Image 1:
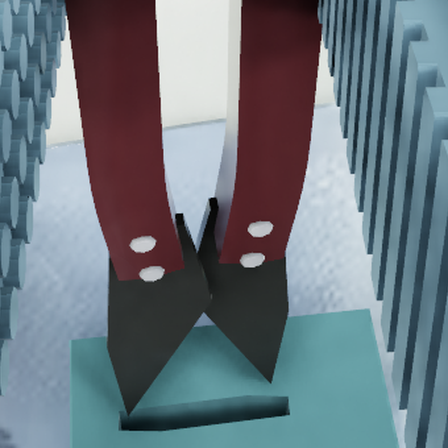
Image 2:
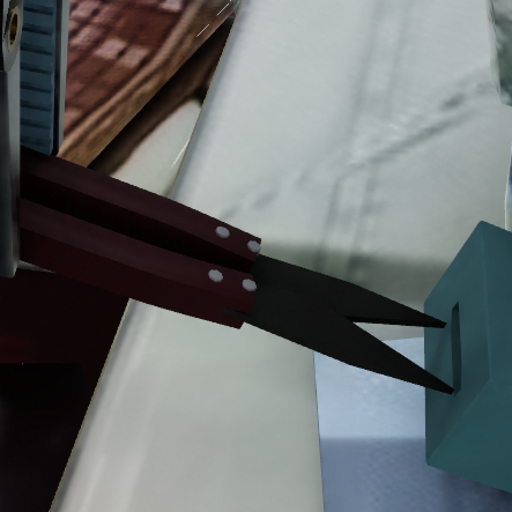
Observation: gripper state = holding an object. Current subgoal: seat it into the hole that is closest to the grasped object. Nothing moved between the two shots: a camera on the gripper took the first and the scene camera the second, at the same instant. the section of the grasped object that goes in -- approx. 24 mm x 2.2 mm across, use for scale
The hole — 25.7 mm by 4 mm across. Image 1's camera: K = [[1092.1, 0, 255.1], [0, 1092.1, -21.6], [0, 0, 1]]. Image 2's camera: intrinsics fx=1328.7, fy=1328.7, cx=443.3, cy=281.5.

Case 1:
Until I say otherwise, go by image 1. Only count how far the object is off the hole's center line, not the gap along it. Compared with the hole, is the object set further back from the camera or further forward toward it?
Further back
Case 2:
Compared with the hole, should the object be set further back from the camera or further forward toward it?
Further forward
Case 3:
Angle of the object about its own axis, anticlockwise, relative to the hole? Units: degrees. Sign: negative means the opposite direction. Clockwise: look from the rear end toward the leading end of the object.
7
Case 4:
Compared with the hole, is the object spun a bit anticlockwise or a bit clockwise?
anticlockwise
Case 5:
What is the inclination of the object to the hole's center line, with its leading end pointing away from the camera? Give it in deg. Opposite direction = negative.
0
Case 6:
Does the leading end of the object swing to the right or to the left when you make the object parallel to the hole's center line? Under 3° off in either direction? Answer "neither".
neither
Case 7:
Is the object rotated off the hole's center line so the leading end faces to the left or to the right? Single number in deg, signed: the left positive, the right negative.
0
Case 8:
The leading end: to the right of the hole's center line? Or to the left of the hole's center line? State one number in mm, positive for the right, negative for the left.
-1
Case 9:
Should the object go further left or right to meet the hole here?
right
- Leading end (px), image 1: [199, 395]
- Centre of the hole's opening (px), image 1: [204, 413]
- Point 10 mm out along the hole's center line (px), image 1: [203, 383]
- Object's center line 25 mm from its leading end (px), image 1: [198, 313]
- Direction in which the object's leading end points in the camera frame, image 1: [-0.03, 0.71, 0.70]
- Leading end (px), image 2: [449, 357]
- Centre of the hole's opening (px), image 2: [456, 347]
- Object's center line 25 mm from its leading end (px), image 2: [337, 317]
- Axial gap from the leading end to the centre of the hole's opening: 0 mm
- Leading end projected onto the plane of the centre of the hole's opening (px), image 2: [449, 358]
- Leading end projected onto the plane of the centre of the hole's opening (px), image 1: [199, 395]
